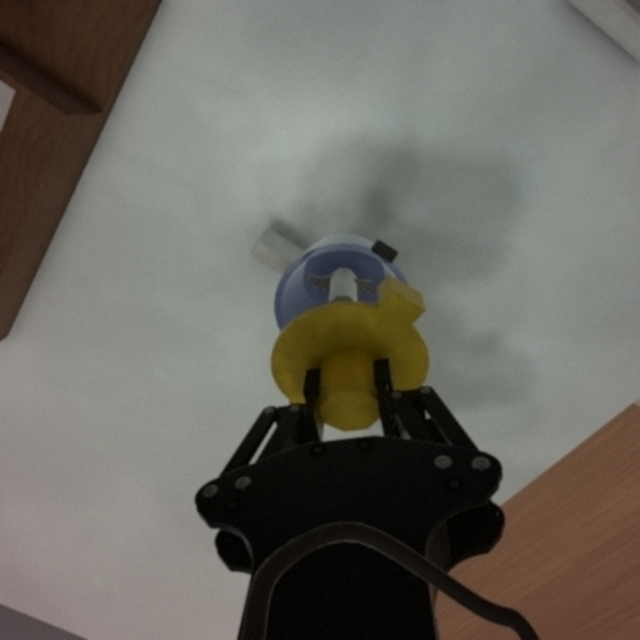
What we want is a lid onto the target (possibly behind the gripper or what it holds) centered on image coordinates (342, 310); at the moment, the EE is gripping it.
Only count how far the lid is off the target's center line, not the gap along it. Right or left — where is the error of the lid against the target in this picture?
Right
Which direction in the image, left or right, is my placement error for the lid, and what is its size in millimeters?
Right, 3.1 mm
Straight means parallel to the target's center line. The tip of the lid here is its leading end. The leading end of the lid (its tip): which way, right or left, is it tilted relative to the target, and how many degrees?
Left, 2°
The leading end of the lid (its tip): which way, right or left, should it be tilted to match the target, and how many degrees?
Right, 2°
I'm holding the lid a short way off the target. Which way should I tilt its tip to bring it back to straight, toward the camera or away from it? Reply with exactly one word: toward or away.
away
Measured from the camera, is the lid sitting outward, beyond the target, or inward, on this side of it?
Outward
